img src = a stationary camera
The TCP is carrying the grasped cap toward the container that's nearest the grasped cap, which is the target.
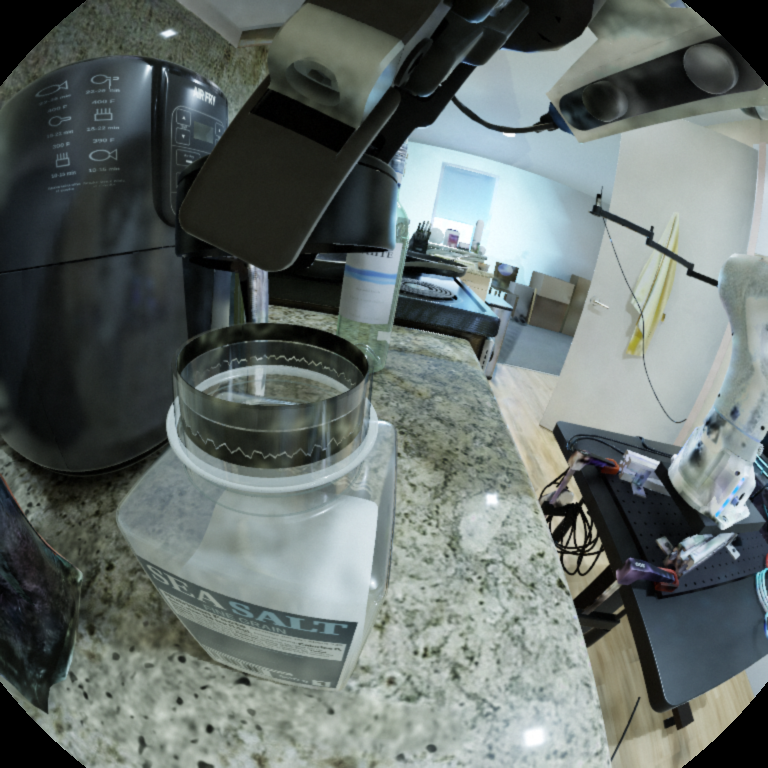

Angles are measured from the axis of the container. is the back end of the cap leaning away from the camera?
yes
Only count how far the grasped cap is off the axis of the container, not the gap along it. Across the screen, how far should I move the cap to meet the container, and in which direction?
1.3 mm to the left
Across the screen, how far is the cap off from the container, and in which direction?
1.3 mm to the right
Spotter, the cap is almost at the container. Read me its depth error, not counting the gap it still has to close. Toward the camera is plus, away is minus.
-12.6 mm
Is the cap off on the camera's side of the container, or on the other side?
the other side
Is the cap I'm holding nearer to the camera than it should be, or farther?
It's farther than it should be.
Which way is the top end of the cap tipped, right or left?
It's tipped left.
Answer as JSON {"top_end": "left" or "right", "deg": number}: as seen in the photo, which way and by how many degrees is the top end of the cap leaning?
{"top_end": "left", "deg": 5}
